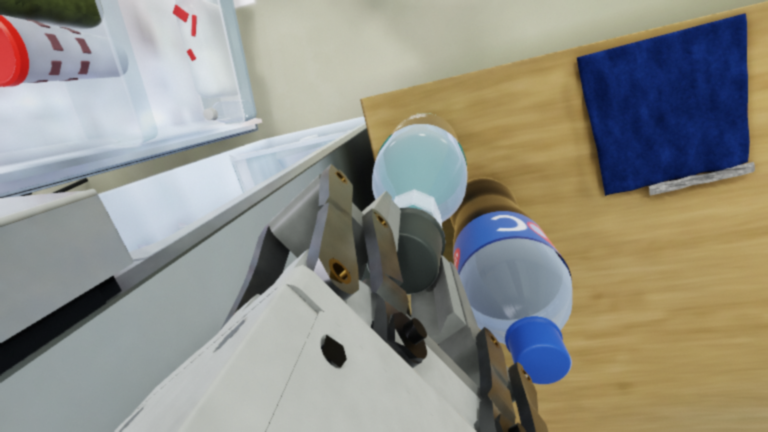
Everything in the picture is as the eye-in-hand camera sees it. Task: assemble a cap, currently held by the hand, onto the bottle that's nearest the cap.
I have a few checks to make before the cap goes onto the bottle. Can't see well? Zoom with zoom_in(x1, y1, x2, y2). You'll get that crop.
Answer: zoom_in(350, 170, 470, 290)
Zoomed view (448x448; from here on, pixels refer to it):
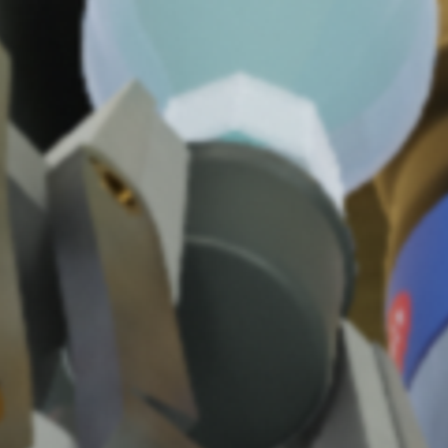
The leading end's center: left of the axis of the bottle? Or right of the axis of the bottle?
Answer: Left
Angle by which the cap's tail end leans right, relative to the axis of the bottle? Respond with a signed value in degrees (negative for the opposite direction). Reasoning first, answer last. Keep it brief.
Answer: Leading end at (222, 262)
20 mm back along its center line: (198, 334)
If it were straight, that would be at (212, 329)
The difference has a component of 13.2 px left
At about 7.79 px/mm, that's 13.2 / 7.79 = 1.7 mm
Its tail end leans asin(1.7 / 20) = 5° that way, so its leading end points right
Answer: -5
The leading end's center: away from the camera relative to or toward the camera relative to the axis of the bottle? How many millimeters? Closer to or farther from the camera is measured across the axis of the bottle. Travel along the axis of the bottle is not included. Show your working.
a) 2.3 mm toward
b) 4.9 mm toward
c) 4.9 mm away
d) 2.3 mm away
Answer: Leading end at (222, 262), bottle at (234, 223)
Gap along the axis ≈ 3.0 mm
Pushed straight on, it lands at (223, 253)
Its miss has a component of 31.0 px away from the camera
Scale that way ≈ 6.3 px/mm
Offset = 31.0 / 6.3 = 4.9 mm
Answer: c
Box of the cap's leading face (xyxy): [93, 139, 357, 375]
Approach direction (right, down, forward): [0.13, -0.36, 0.92]
